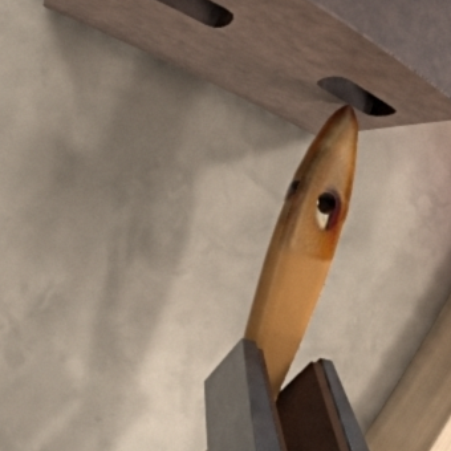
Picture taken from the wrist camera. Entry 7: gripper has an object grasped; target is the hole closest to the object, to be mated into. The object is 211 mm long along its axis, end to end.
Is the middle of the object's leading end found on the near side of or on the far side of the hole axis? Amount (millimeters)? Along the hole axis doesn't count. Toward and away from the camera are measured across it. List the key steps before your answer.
Leading end at (348, 105), hole at (356, 97)
Gap along the axis ≈ 0.7 mm
Pushed straight in, it lands at (349, 103)
Its miss has a component of 8.4 px to the far side
Scale that way ≈ 1.21 px/mm
Offset = 8.4 / 1.21 = 6.9 mm
=> Far side, 6.9 mm
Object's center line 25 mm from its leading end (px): (324, 180)
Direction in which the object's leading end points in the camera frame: [0.32, -0.94, 0.10]
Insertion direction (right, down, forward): [0.32, -0.94, 0.10]
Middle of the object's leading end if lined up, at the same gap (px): (356, 99)
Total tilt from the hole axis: 0°
